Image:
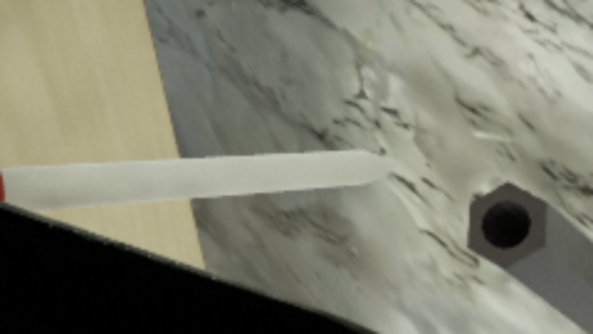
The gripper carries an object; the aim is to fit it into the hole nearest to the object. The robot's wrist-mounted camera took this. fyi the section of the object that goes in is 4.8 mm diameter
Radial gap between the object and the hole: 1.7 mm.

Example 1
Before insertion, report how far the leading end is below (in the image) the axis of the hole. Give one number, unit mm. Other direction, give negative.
+1.7
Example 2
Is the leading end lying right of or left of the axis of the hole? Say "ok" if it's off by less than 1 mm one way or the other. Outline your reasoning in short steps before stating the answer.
Leading end at (392, 165), hole at (505, 224)
Gap along the axis ≈ 34.1 mm
Pushed straight in, it lands at (488, 239)
Its miss has a component of 20.4 px left
Scale that way ≈ 6.02 px/mm
Offset = 20.4 / 6.02 = 3.4 mm
So: Left
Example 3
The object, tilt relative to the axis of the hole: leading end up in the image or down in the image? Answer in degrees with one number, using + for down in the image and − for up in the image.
-21
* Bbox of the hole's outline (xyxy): [482, 200, 530, 248]
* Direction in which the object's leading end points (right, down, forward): [0.70, 0.07, 0.72]
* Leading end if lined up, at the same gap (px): (412, 148)
